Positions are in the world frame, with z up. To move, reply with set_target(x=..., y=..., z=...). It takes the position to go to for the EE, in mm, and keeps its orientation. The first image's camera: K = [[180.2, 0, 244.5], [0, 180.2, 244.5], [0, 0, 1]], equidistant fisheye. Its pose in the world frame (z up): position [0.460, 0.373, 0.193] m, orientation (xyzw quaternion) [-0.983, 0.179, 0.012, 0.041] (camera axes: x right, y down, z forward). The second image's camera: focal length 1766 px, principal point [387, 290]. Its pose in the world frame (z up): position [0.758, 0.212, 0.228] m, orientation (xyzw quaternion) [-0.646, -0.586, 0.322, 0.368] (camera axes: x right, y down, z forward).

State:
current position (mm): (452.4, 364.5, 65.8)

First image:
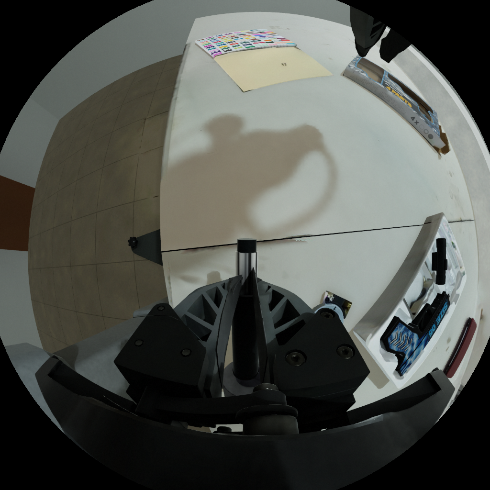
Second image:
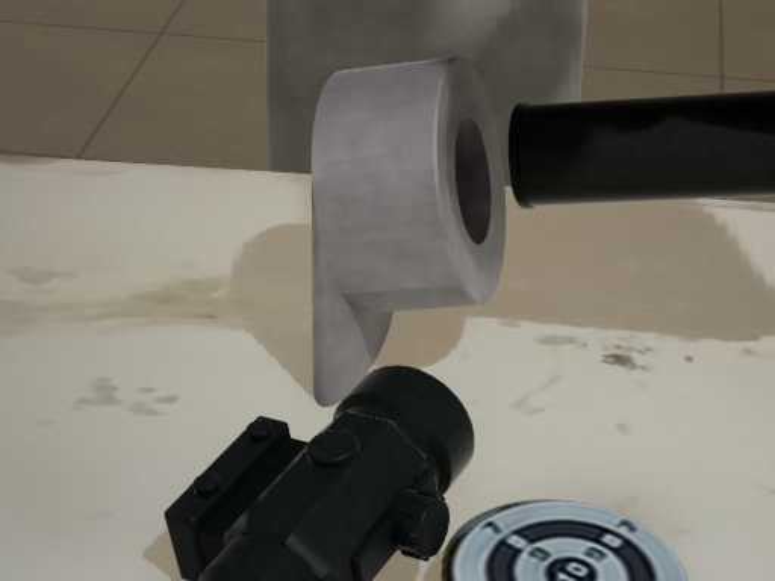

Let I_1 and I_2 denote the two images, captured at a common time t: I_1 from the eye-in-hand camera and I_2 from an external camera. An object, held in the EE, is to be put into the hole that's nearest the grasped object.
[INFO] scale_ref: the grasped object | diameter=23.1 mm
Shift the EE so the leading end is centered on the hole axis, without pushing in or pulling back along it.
set_target(x=456.7, y=363.7, z=63.2)
